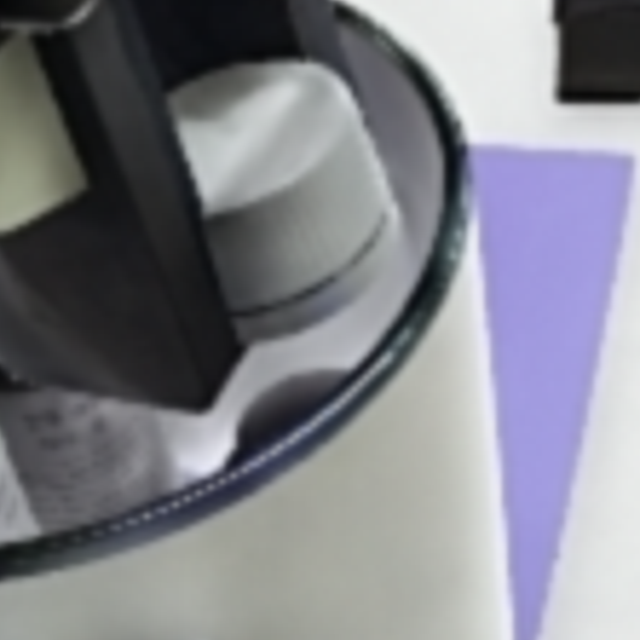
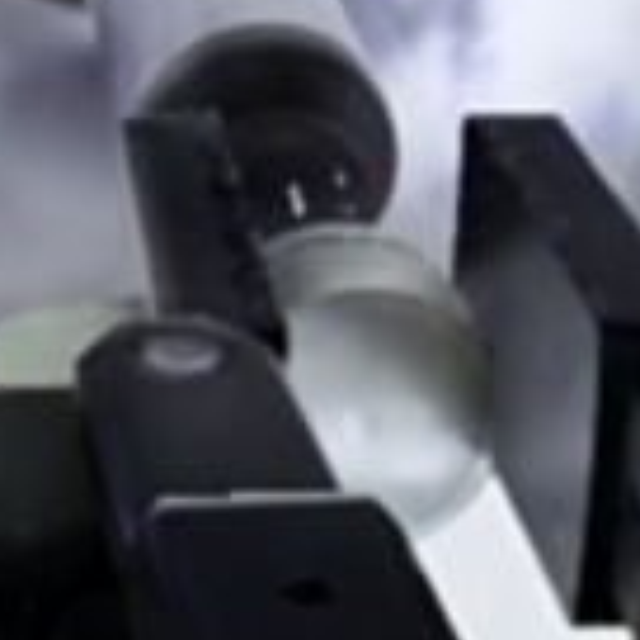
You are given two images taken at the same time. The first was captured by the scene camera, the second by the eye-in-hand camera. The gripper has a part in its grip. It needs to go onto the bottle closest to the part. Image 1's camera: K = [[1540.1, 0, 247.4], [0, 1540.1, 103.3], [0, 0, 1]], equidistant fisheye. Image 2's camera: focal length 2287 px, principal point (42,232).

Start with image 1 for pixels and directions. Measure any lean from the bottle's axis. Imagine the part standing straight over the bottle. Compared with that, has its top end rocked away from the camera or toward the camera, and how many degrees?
Away from the camera, 5 degrees.

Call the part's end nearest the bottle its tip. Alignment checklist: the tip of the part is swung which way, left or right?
right

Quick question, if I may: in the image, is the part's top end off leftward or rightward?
It is off 9° leftward.
